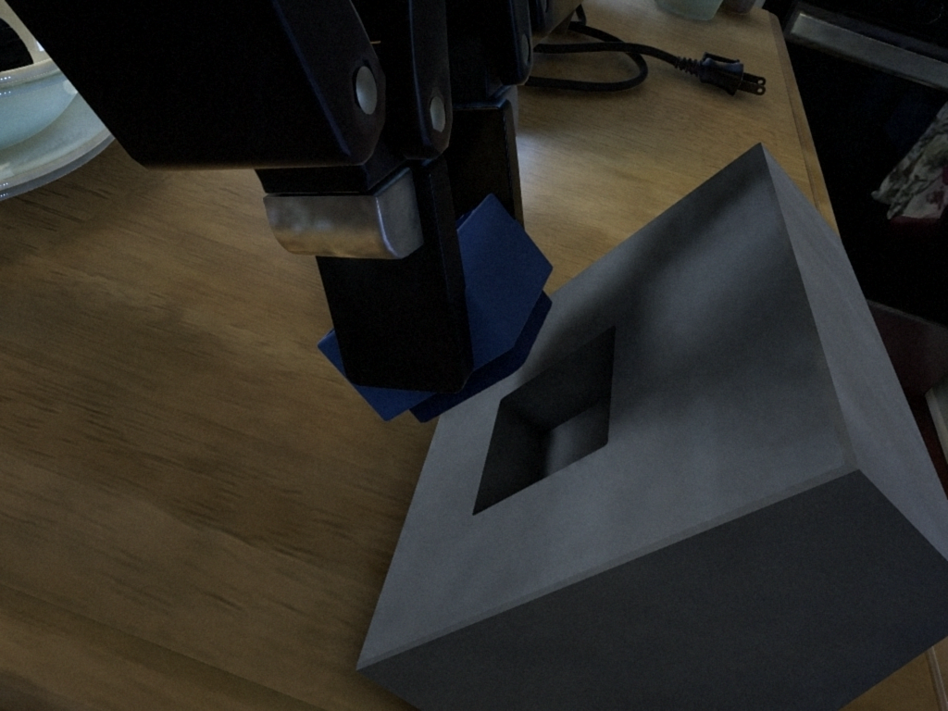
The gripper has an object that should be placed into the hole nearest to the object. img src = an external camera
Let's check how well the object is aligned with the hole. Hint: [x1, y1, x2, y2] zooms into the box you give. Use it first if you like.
[360, 180, 730, 550]
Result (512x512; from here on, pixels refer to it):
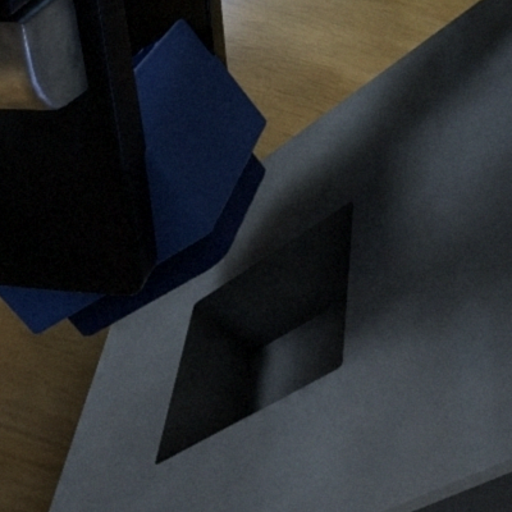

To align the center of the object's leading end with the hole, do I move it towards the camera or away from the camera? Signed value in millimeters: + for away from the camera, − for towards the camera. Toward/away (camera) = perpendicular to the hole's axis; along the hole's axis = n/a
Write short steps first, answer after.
Leading end at (177, 251), hole at (256, 329)
Gap along the axis ≈ 14.6 mm
Pushed straight in, it lands at (249, 314)
Its miss has a component of 15.1 px away from the camera
Scale that way ≈ 3.15 px/mm
Offset = 15.1 / 3.15 = 4.8 mm
=> -4.8

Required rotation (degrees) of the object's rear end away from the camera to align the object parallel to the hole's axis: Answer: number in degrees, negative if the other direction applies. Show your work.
Leading end at (177, 251)
10 mm back along its center line: (131, 197)
If it were straight, that would be at (124, 206)
The difference has a component of 1.8 px away from the camera
At about 2.02 px/mm, that's 1.8 / 2.02 = 0.9 mm
Its rear end leans asin(0.9 / 10) = 5° that way, so its leading end points towards the camera
=> -5

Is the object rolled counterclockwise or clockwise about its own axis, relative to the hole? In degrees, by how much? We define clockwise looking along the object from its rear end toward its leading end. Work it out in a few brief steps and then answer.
Across its leading end, its midline runs from (110, 291) to (250, 208)
Matched to the hole, that would run from (110, 290) to (250, 208)
So it's rolled about 0°
=> 0 deg

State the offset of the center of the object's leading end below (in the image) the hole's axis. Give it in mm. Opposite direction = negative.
-1.1

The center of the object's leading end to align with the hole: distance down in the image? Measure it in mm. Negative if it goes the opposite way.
1.1
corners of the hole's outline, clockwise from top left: (194, 303), (353, 199), (342, 366), (154, 466)
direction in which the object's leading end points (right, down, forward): [0.63, 0.74, 0.23]
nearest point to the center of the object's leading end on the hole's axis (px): (181, 265)
